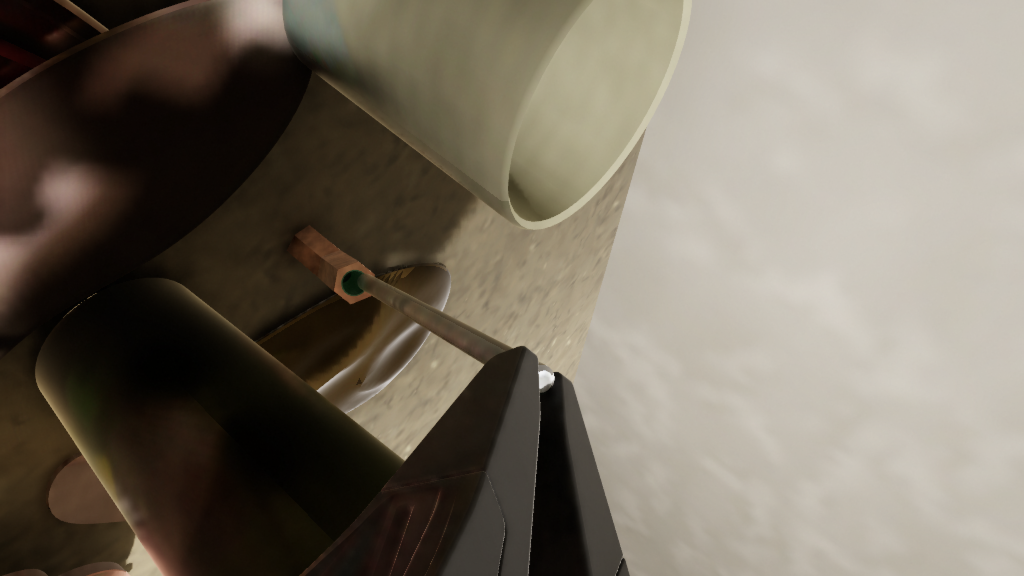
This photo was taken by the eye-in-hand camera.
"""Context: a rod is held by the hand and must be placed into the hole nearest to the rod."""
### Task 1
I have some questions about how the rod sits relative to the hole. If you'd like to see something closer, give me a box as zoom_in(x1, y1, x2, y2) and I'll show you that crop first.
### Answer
zoom_in(330, 240, 430, 340)
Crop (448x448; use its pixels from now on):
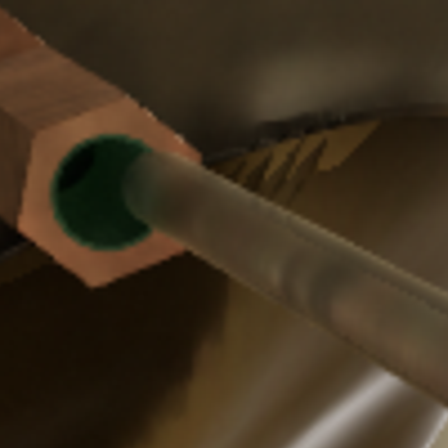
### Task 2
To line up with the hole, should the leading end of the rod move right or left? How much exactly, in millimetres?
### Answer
3.7 mm left
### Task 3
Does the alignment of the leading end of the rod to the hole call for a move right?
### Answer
no
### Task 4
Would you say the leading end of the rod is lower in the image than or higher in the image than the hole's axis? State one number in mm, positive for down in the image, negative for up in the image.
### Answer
-0.3
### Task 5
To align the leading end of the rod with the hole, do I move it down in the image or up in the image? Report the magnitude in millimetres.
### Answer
0.3 mm down
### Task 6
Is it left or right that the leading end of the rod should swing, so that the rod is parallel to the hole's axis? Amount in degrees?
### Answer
1 deg right
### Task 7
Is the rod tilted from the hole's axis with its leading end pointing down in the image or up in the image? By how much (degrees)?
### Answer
1 deg down
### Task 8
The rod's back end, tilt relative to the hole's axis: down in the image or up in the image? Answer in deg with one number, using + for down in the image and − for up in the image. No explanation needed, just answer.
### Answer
-1
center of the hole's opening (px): (110, 192)
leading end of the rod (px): (156, 185)
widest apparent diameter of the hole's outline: 111 px
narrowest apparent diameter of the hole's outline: 105 px
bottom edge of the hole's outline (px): (113, 246)
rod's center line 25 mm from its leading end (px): (239, 232)
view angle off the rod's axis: 16 deg
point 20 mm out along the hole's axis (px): (169, 236)
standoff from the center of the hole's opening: 0.2 mm
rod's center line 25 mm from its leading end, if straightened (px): (235, 240)
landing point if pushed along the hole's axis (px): (155, 185)
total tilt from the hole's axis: 2 deg
